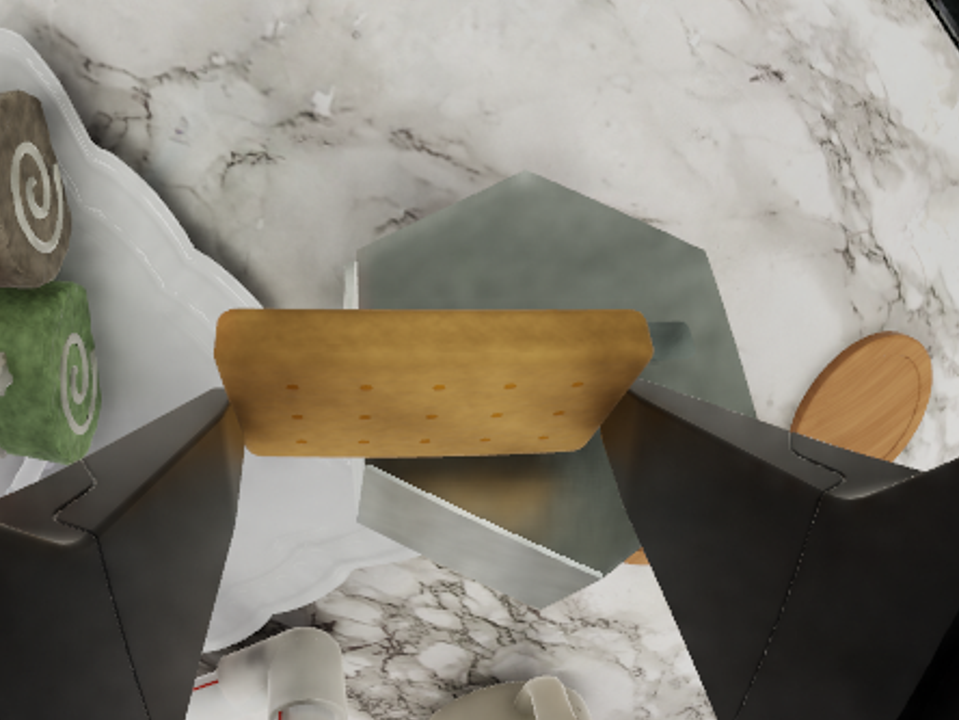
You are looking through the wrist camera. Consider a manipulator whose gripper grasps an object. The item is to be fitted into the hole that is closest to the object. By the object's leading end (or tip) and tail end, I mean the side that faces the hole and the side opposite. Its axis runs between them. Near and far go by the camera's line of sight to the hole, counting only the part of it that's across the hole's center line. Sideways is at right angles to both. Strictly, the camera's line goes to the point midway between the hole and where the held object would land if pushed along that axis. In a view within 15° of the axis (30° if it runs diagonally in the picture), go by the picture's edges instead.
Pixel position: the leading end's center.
(419, 439)
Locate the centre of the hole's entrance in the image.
(564, 344)
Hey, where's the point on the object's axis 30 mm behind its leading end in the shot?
(444, 355)
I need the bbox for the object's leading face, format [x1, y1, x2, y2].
[249, 414, 580, 459]
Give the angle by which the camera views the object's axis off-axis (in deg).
23 degrees
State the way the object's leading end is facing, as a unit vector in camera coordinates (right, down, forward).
[-0.06, 0.58, 0.81]
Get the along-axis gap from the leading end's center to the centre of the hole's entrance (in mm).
8.0 mm
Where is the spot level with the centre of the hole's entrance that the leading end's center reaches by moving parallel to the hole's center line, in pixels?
(413, 454)
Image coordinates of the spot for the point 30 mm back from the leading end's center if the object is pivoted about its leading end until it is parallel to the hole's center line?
(444, 358)
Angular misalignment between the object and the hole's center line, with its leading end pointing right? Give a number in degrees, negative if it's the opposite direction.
0
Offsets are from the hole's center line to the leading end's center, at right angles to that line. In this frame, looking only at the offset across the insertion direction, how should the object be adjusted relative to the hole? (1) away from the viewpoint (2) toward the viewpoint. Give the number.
1
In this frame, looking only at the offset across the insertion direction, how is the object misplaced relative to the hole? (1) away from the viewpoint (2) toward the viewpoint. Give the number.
2
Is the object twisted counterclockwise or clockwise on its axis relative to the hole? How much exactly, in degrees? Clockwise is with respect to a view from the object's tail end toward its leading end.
clockwise, 1 degree
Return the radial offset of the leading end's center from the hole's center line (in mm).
38.7 mm
